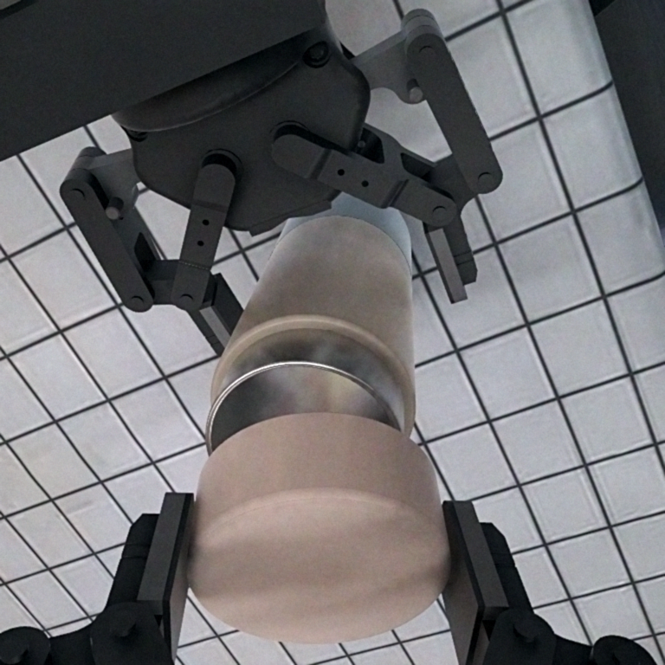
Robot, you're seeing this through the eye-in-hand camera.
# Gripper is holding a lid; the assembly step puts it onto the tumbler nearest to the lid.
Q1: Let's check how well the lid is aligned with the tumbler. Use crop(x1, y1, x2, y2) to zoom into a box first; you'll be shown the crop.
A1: crop(100, 240, 510, 650)
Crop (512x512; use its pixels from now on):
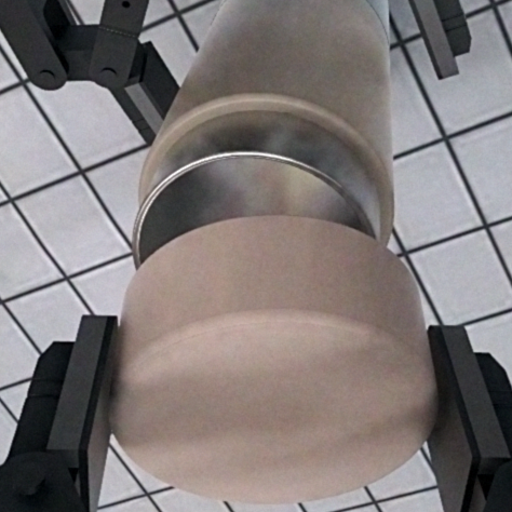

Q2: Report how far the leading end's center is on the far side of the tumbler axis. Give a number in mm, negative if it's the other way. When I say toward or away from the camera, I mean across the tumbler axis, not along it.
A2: 4.0

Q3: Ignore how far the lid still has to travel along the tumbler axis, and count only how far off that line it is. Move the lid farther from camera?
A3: No

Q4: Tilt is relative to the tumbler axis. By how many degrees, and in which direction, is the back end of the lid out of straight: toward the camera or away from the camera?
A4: 11°, away from the camera

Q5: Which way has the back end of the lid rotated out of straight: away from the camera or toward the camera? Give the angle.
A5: Away from the camera, 11°

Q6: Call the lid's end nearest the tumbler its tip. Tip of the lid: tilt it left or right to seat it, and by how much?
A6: Right by 9°
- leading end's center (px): (272, 317)
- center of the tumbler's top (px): (254, 260)
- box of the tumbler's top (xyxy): [130, 151, 379, 356]
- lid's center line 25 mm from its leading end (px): (274, 422)
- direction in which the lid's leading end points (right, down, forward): [-0.03, -0.63, 0.78]
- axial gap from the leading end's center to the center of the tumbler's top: 13.2 mm
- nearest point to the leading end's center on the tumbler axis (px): (246, 297)
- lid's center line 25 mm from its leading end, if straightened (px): (258, 404)
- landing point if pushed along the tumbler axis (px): (278, 279)
